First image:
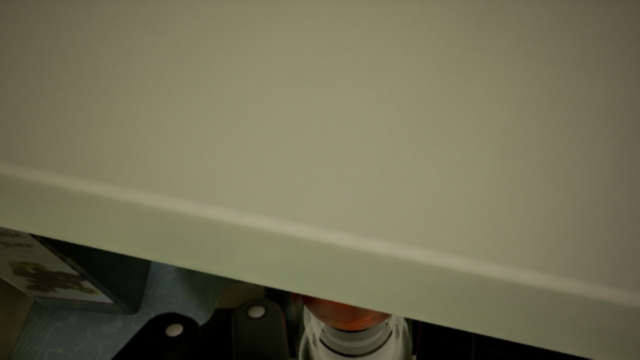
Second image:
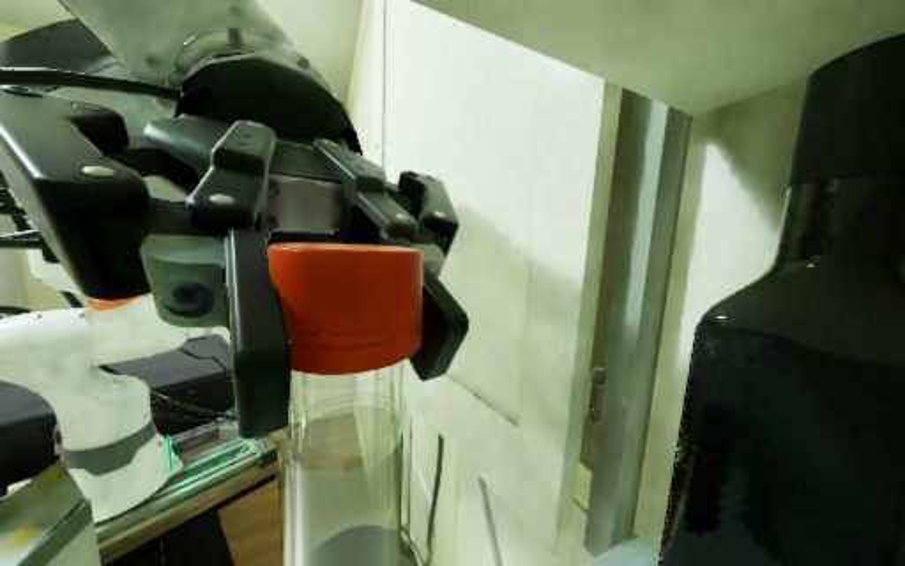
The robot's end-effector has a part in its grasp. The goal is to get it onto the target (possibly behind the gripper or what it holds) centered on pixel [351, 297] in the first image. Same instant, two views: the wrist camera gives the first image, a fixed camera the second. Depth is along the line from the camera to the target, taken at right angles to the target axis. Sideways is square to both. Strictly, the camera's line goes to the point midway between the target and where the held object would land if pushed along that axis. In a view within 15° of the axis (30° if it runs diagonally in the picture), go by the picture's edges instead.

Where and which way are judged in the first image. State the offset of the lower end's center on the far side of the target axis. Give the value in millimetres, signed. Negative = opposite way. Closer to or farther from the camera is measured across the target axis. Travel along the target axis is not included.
4.1
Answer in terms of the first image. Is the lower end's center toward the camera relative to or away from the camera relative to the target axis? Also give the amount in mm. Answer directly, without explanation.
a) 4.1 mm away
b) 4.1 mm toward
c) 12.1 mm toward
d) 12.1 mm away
a
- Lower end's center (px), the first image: (352, 276)
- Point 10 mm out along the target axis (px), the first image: (350, 286)
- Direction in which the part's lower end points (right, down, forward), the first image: [0.06, 0.48, 0.88]
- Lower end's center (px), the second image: (353, 343)
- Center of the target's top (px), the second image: (349, 362)
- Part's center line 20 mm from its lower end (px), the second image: (352, 257)
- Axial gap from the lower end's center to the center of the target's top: 6.4 mm
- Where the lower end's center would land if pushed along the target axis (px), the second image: (353, 369)
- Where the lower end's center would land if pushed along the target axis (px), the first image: (352, 283)
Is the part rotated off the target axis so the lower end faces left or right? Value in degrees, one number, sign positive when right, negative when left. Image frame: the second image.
0
